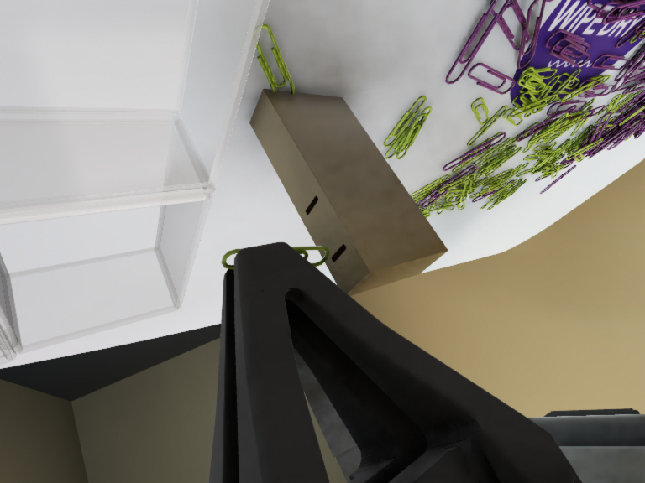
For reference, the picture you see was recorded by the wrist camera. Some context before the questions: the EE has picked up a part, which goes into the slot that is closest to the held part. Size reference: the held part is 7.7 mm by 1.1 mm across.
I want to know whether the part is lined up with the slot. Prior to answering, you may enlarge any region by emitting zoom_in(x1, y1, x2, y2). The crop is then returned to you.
zoom_in(280, 210, 380, 310)
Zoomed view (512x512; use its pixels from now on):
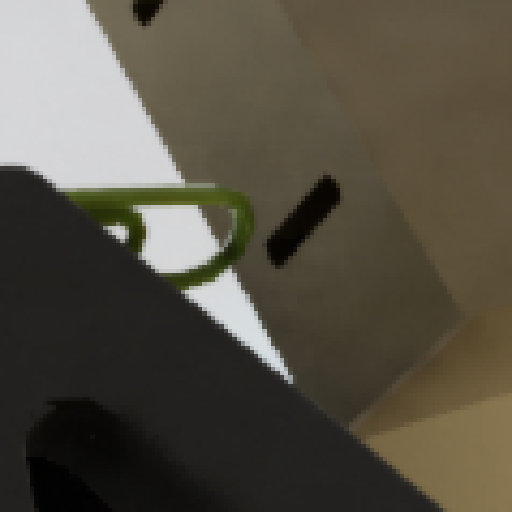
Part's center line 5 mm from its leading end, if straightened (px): (180,250)
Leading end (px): (248,235)

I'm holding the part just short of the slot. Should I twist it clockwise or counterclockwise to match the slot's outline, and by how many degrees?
Clockwise, 19.9 degrees.
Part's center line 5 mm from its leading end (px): (176,239)

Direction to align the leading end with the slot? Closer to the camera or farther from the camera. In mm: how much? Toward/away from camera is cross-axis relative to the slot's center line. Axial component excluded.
0.2 mm farther
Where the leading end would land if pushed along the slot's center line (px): (304,223)

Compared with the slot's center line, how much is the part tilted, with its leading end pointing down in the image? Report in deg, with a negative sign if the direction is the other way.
+7.5

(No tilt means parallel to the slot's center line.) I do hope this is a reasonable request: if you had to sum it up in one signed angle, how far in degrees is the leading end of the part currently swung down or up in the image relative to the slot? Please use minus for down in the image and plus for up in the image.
-7.5°
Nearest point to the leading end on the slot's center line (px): (246,234)
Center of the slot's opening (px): (302,221)
